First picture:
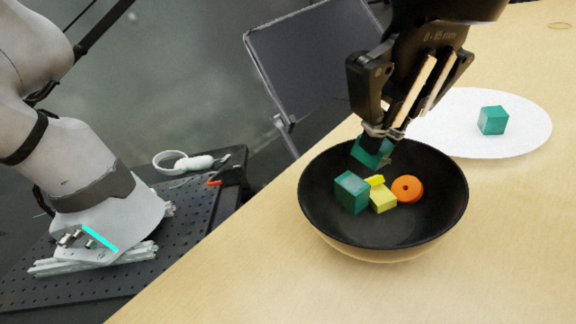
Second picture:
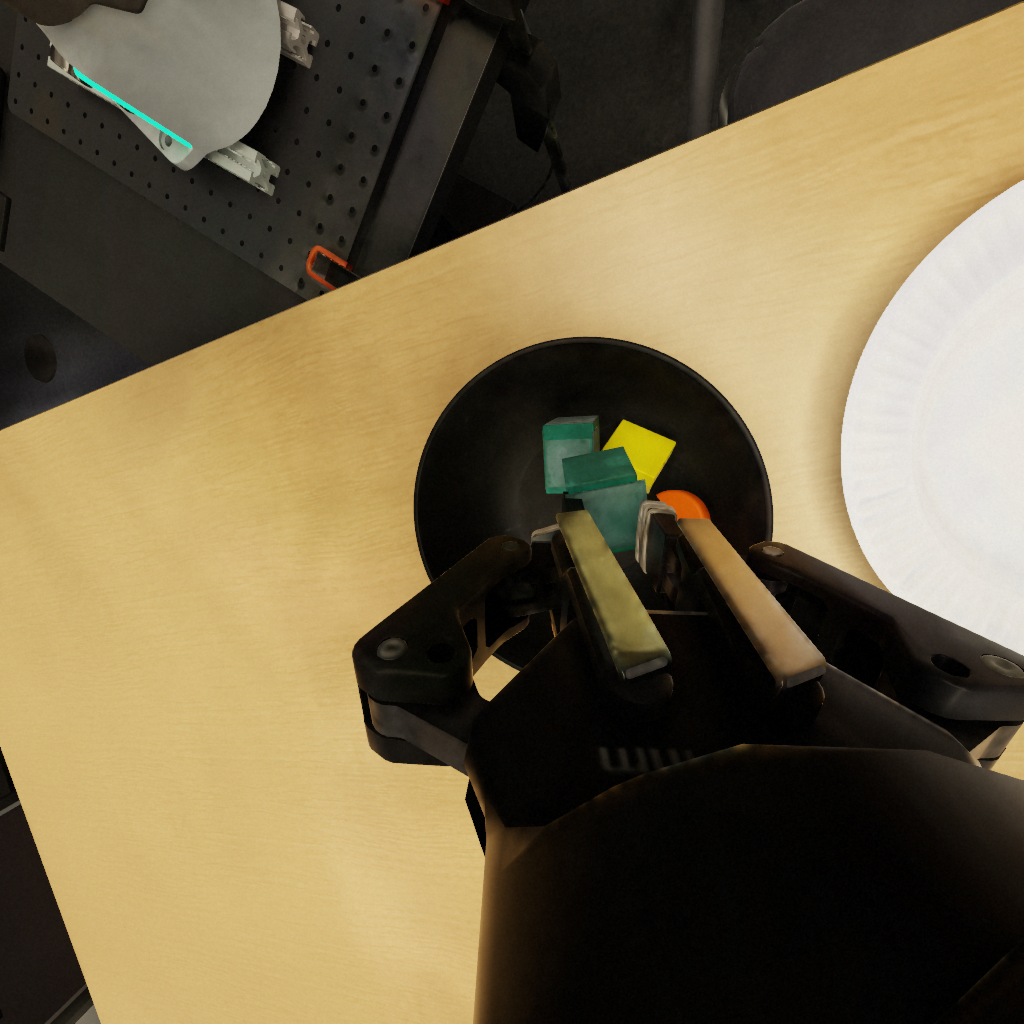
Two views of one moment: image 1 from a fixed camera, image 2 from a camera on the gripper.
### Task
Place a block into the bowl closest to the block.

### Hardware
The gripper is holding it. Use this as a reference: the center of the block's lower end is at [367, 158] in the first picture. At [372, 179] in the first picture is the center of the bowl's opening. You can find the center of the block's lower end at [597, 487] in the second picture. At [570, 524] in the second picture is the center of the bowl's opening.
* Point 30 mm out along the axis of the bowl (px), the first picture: [371, 157]
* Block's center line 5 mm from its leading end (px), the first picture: [369, 155]
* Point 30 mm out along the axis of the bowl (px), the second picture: [558, 538]
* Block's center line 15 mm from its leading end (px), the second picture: [602, 503]
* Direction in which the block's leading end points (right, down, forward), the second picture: [0.05, -0.49, 0.87]
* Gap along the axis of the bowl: 11.0 mm
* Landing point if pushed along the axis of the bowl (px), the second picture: [600, 484]
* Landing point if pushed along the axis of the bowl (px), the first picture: [368, 165]
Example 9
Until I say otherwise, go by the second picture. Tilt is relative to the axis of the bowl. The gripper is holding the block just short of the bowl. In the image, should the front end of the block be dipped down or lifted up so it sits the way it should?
down
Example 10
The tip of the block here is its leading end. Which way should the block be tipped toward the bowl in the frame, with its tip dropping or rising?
dropping
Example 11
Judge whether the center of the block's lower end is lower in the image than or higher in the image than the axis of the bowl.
Higher
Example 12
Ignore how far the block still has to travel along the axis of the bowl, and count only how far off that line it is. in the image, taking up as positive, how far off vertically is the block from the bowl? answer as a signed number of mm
+19.6 mm
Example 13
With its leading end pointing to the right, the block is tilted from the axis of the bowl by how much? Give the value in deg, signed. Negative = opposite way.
-14
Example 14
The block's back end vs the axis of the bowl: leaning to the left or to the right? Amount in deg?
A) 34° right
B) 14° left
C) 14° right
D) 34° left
C
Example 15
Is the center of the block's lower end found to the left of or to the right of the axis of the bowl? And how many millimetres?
Right, 13.4 mm
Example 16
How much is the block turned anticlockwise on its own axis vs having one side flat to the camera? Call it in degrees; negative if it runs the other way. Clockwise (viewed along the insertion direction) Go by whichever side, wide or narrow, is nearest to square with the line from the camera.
-6
